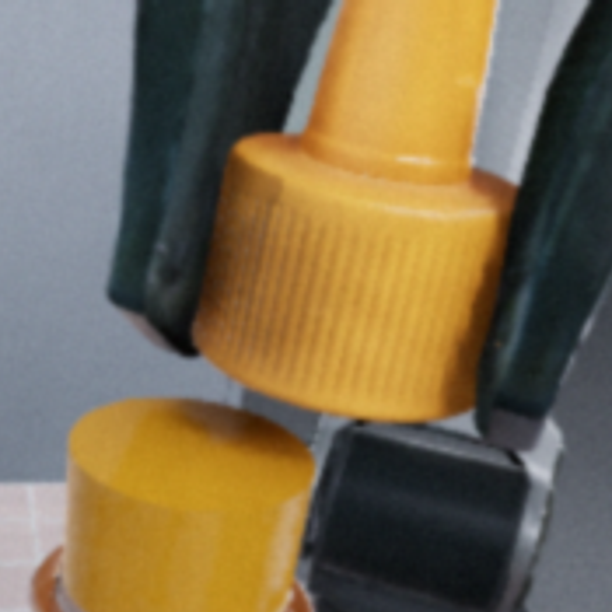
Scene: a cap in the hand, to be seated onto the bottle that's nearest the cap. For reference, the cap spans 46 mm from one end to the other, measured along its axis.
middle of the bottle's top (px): [192, 448]
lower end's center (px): [338, 357]
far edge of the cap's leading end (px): [338, 310]
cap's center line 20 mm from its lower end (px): [383, 165]
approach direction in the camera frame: [-0.11, 0.86, 0.50]
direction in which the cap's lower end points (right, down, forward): [-0.14, 0.86, 0.49]
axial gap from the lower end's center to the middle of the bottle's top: 8 mm
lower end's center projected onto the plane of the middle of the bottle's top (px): [323, 427]

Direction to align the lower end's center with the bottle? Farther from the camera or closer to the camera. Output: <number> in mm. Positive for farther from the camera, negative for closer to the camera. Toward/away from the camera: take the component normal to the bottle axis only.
-10

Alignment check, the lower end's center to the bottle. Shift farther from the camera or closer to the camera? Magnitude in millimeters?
10 mm closer

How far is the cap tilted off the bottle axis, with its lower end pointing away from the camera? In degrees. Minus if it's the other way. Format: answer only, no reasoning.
-0.4

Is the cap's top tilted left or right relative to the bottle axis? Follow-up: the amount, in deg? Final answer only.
1.8° right
